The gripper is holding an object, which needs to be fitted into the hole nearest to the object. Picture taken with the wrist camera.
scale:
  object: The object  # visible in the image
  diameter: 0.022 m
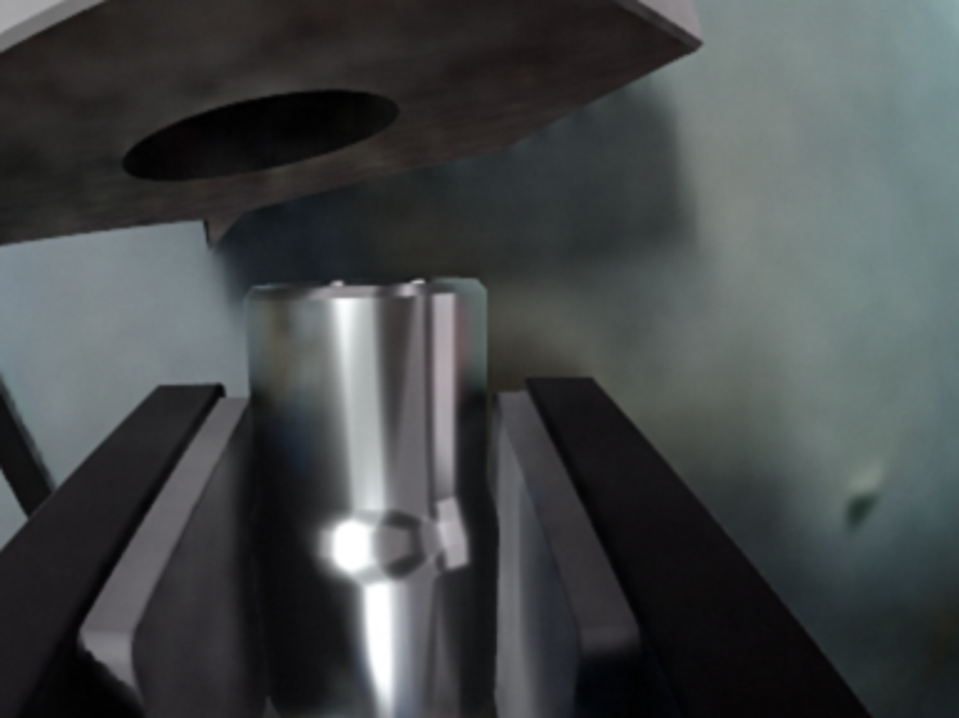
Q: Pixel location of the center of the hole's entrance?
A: (261, 140)

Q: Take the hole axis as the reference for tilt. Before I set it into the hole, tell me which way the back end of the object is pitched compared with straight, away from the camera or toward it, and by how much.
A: Away from the camera by 4.6°

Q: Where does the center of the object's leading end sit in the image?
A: (364, 281)

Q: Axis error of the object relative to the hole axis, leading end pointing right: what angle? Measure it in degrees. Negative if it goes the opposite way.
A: +9.4

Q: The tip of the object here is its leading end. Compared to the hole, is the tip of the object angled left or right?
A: Right.

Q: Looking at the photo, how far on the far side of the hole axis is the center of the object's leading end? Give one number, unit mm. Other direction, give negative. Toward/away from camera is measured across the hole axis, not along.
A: -2

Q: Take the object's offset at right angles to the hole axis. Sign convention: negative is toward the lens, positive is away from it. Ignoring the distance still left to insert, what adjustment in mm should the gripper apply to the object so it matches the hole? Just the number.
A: 2

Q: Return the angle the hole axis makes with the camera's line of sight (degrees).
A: 75.3

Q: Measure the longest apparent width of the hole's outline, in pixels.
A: 282

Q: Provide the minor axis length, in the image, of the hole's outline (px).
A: 72

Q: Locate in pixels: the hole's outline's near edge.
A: (245, 100)

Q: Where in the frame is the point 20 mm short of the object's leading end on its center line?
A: (373, 514)
